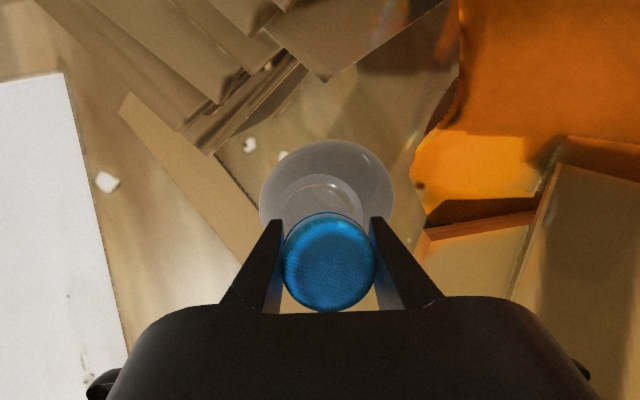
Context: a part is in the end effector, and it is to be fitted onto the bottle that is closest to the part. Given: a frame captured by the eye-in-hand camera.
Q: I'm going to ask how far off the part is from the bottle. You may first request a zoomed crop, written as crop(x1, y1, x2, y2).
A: crop(230, 150, 460, 380)
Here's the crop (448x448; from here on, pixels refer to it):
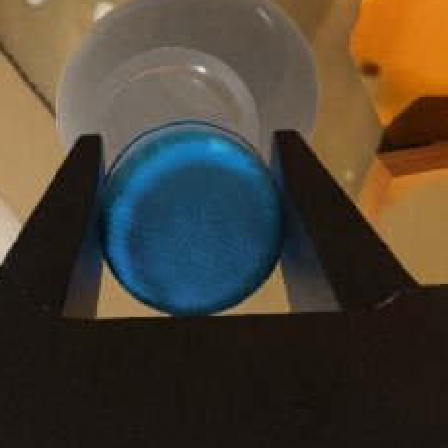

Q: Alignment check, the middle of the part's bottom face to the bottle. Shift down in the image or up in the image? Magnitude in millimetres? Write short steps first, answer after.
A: Leading end at x=188, y=207, bottle at x=165, y=141
Gap along the axis ≈ 4.1 mm
Pushed straight on, it lands at x=189, y=200
Its miss has a component of 58.4 px down in the image
Scale that way ≈ 5.26 px/mm
Offset = 58.4 / 5.26 = 11.1 mm
Final answer: 11.1 mm up

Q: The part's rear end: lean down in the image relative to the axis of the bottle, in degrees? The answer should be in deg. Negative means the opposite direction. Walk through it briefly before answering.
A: Leading end at x=188, y=207
10 mm back along its center line: x=192, y=218
If it were straight, that would be at x=186, y=224
The difference has a component of 5.5 px up in the image
At about 5.66 px/mm, that's 5.5 / 5.66 = 1.0 mm
Its rear end leans asin(1.0 / 10) = 6° that way, so its leading end points down in the image
Final answer: -6

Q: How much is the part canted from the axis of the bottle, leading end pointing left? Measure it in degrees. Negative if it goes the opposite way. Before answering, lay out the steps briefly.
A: Leading end at x=188, y=207
10 mm back along its center line: x=192, y=218
If it were straight, that would be at x=186, y=224
The difference has a component of 5.4 px right
At about 5.89 px/mm, that's 5.4 / 5.89 = 0.9 mm
Its rear end leans asin(0.9 / 10) = 5° that way, so its leading end points left
Final answer: 5

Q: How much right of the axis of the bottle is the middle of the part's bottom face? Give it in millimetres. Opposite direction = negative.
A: 4.6

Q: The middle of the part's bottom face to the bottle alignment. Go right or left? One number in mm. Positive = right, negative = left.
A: -4.6
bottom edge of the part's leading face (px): x=189, y=293
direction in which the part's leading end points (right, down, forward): [-0.04, -0.07, 1.00]
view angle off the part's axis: 12 degrees
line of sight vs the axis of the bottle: 13 degrees
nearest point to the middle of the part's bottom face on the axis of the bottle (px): x=163, y=146
